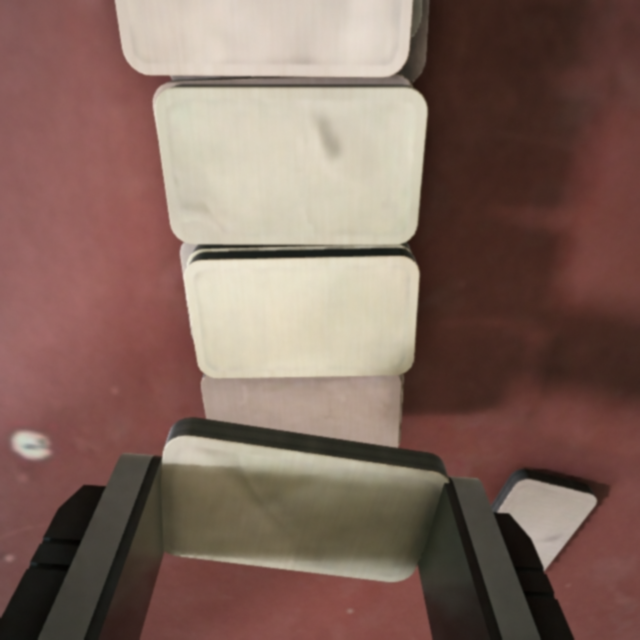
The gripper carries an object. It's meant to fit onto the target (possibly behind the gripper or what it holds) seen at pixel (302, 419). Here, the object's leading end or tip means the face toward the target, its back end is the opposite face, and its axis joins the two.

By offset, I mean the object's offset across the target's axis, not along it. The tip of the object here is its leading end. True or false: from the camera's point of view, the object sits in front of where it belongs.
True
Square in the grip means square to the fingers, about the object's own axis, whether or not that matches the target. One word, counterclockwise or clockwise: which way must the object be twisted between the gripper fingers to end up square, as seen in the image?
counterclockwise
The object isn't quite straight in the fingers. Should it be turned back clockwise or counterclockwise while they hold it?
It should be turned back counterclockwise, 6 degrees.
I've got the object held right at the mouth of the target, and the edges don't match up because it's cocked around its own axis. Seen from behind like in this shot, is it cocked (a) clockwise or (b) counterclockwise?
a
